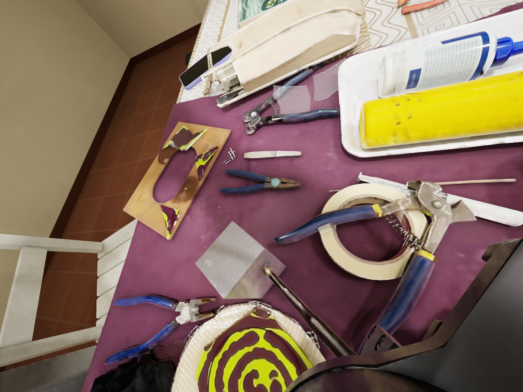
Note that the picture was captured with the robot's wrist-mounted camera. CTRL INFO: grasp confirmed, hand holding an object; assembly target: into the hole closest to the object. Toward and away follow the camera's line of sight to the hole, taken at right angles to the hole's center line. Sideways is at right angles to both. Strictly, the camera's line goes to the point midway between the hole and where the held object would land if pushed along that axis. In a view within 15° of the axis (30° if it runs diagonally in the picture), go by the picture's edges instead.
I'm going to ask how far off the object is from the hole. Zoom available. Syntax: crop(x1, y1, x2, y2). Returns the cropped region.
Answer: crop(220, 230, 320, 330)
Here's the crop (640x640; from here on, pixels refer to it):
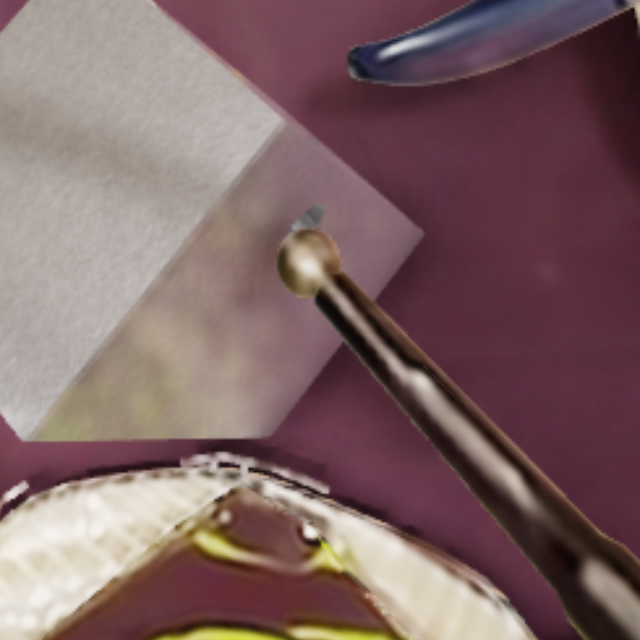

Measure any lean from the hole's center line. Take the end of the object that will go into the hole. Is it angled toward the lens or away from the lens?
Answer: Away from the lens

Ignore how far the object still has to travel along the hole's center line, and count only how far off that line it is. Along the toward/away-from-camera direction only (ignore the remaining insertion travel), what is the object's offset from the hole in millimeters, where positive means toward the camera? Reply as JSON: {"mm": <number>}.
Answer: {"mm": 10.1}

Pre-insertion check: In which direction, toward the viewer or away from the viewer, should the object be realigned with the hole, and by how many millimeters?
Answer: Away from the viewer, 10.1 mm
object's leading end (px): (288, 240)
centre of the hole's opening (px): (301, 232)
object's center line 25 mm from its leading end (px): (403, 364)
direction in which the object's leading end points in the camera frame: [-0.61, -0.41, 0.68]
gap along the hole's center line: 2.3 mm
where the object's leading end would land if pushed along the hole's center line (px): (277, 230)
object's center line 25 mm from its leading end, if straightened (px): (418, 363)
